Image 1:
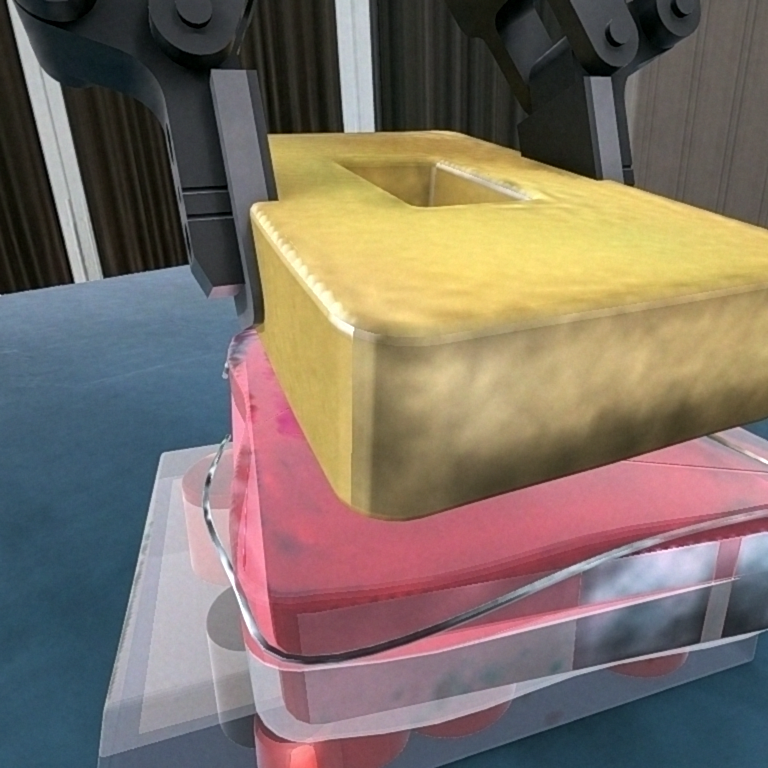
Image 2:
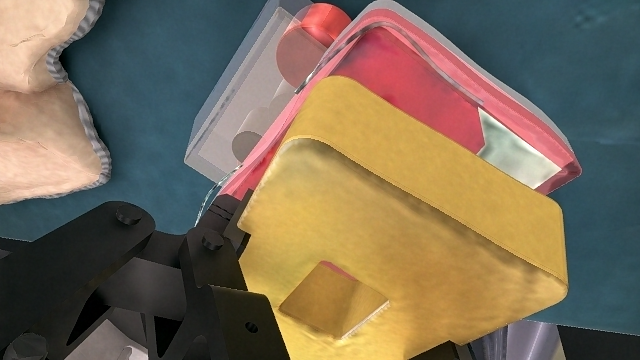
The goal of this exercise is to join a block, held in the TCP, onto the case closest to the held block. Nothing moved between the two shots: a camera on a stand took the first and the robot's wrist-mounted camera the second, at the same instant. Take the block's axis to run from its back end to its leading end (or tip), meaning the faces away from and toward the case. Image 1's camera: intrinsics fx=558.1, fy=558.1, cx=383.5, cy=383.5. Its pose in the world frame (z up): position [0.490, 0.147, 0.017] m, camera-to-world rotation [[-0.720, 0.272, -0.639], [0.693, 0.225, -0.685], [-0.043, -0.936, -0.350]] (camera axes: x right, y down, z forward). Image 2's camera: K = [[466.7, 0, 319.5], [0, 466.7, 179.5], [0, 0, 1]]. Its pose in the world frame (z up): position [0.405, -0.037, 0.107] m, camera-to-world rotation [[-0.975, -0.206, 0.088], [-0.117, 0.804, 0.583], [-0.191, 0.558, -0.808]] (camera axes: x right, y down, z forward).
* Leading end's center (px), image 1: (421, 301)
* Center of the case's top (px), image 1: (423, 375)
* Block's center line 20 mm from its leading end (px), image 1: (428, 204)
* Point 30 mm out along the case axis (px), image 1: (420, 234)
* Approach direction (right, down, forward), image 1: [0.04, 0.94, 0.35]
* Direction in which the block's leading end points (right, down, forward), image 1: [-0.04, 0.85, 0.53]
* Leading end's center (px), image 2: (349, 243)
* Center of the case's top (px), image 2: (353, 214)
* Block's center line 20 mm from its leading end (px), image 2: (333, 294)
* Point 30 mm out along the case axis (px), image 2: (340, 274)
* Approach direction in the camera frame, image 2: [0.19, -0.56, 0.81]
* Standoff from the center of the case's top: 16.2 mm
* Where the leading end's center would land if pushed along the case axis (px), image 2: (355, 212)
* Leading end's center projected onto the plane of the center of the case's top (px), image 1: (422, 374)

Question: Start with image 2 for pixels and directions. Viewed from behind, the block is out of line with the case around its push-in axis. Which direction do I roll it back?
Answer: Clockwise

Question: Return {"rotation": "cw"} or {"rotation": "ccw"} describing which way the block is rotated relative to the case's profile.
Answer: {"rotation": "ccw"}

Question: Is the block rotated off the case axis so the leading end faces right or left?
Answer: Right

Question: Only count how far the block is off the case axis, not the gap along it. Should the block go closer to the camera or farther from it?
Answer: Farther

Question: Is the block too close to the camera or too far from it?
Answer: Too close

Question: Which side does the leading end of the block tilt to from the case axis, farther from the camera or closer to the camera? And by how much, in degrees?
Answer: Closer, 11.5°

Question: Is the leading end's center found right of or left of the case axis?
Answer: Right

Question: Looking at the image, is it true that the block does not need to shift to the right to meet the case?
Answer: Yes

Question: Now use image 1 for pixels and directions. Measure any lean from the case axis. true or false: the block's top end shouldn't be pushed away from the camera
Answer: false

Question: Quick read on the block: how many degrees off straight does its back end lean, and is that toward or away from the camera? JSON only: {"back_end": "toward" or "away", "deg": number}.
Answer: {"back_end": "toward", "deg": 11.2}
